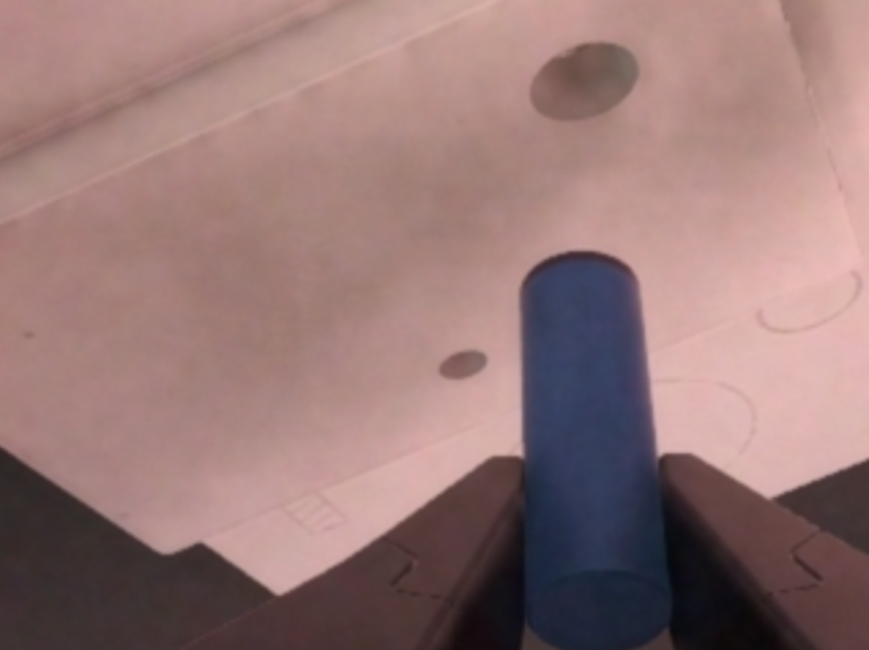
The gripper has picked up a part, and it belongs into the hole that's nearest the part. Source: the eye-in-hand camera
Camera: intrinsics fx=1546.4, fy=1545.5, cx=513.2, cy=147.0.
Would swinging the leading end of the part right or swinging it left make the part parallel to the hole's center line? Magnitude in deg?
Left, 10.3°
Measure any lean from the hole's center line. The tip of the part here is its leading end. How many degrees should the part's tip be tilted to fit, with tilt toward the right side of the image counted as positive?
-10.3°
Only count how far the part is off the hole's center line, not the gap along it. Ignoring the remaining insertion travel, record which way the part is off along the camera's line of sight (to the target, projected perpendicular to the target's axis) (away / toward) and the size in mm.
Toward, 5 mm
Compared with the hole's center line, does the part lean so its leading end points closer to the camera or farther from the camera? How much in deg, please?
Farther, 12.9°
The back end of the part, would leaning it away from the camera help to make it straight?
Yes
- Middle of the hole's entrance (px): (584, 83)
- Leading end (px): (579, 291)
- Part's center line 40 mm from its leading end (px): (596, 545)
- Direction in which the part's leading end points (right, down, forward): [-0.01, -0.64, 0.77]
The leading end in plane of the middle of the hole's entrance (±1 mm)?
No
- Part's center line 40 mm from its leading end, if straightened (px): (673, 566)
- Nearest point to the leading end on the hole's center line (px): (661, 283)
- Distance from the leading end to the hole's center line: 0.012 m
